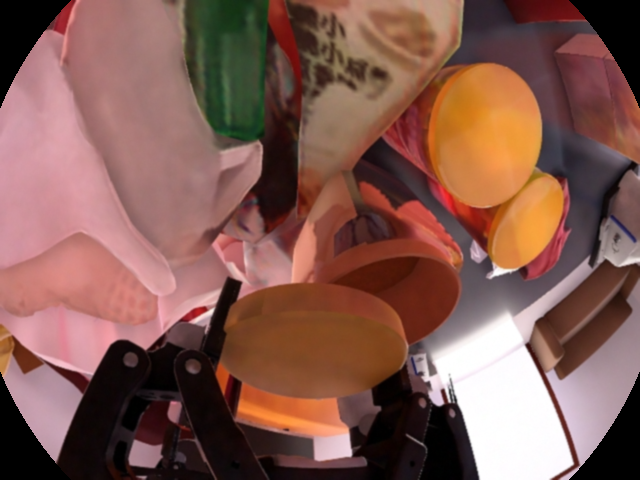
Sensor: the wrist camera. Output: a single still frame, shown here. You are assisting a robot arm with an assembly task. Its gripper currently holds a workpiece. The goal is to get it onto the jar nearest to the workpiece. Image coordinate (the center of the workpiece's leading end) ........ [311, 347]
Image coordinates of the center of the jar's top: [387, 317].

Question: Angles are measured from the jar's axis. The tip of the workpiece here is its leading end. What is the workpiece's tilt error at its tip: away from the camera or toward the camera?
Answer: The tip is off by 1.5° away from the camera.
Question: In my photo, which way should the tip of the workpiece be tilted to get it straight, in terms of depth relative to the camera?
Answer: Toward the camera
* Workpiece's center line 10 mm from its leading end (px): [311, 367]
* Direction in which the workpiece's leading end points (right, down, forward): [-0.01, -0.55, 0.83]
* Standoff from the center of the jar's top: 10 mm
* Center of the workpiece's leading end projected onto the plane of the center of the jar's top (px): [311, 329]
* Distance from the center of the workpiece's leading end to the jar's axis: 35 mm
